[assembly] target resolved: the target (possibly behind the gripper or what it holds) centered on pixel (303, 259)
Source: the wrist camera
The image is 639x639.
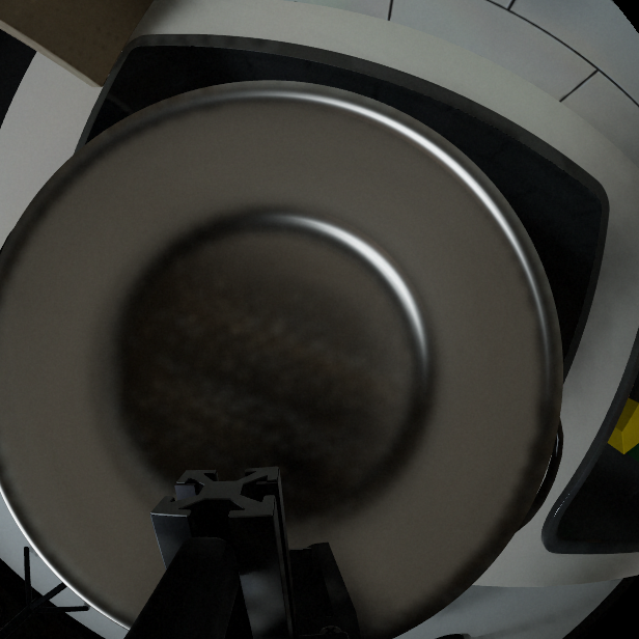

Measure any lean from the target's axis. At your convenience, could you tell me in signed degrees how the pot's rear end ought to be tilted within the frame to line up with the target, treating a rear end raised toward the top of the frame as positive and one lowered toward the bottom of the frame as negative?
-16°

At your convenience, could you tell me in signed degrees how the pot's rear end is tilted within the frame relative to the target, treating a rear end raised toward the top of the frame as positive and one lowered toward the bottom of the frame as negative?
+16°

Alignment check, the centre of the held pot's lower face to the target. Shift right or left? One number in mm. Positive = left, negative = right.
-9

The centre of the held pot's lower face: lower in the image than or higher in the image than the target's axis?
Lower

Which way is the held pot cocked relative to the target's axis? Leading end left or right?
Left

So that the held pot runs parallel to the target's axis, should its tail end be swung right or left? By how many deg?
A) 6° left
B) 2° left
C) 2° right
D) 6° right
A

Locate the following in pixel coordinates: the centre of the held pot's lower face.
(263, 374)

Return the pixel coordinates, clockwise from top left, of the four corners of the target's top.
(132, 46), (603, 200), (467, 526), (34, 330)

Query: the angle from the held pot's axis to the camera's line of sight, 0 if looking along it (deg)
5

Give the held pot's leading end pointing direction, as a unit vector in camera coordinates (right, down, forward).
[0.11, 0.20, 0.97]

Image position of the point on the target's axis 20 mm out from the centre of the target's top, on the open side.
(298, 255)

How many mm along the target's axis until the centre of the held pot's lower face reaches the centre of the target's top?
Hard to tell when looking along the axis: about 23 to 36 mm. A look from the side would help.

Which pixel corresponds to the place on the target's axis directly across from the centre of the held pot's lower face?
(294, 252)

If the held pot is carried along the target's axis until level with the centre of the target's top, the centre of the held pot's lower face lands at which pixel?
(279, 351)
